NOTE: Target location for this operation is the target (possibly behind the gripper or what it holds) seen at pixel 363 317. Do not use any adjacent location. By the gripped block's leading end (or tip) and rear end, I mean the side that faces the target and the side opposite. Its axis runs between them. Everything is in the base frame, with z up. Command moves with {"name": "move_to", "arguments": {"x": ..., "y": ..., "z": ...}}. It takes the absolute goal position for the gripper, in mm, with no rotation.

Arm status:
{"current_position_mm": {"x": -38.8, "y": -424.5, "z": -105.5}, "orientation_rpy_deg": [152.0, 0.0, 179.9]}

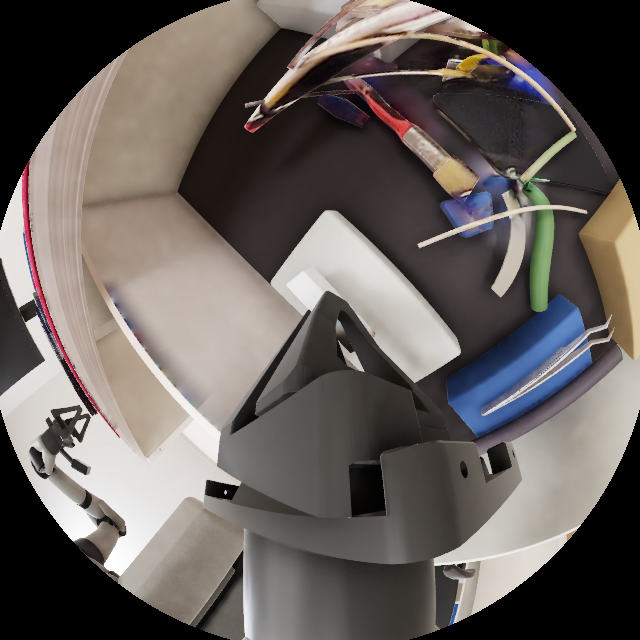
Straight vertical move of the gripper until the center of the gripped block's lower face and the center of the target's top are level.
{"name": "move_to", "arguments": {"x": -38.8, "y": -424.5, "z": -124.5}}

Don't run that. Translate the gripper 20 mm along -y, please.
{"name": "move_to", "arguments": {"x": -38.8, "y": -444.5, "z": -105.5}}
